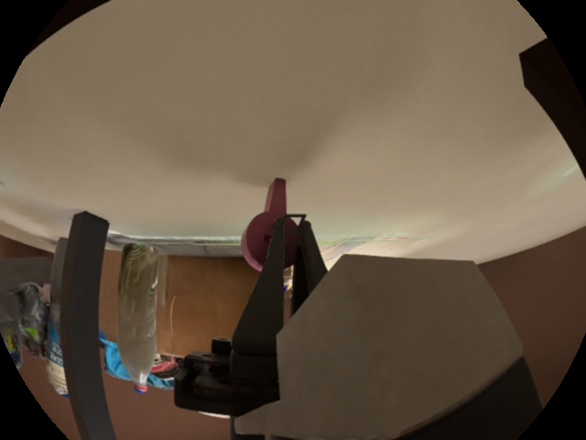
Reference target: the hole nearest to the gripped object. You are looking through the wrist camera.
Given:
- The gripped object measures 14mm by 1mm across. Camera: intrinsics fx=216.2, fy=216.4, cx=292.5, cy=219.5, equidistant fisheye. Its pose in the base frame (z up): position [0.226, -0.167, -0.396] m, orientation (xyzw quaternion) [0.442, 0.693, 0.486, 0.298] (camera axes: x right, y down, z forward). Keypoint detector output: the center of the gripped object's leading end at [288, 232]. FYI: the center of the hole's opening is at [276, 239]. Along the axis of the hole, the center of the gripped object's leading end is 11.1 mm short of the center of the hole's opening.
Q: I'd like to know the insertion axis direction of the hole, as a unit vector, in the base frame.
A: [1.00, 0.00, 0.00]
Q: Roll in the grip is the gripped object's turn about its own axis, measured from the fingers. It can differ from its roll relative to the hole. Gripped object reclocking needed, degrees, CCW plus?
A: -10°
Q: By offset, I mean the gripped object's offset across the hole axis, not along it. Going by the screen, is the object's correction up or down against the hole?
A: The correction is down on the screen.
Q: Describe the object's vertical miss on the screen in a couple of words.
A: Too far up
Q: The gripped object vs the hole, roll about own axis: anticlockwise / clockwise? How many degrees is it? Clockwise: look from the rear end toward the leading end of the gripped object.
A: anticlockwise, 8 degrees
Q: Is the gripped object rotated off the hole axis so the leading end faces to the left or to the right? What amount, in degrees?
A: right, 11 degrees
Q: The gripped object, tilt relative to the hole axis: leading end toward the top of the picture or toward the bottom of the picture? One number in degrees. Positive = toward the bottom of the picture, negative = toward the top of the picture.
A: 15
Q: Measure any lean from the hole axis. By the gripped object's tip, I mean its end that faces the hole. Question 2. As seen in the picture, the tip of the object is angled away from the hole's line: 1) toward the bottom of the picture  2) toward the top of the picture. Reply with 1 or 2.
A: 1
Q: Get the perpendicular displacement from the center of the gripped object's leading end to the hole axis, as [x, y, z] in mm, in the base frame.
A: [0.0, -4.1, 2.7]
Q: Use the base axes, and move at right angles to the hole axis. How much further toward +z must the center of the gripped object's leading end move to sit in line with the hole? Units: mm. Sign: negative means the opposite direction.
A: 2.7
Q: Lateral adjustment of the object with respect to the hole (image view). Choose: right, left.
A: Left
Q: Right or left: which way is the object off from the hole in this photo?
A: It's off to the right.
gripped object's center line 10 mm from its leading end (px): [291, 223]
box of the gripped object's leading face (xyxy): [277, 231, 298, 232]
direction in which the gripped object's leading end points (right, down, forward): [-0.23, 0.57, 0.79]
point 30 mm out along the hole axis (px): [295, 226]
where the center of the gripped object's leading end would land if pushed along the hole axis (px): [281, 236]
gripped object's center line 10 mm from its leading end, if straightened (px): [295, 227]
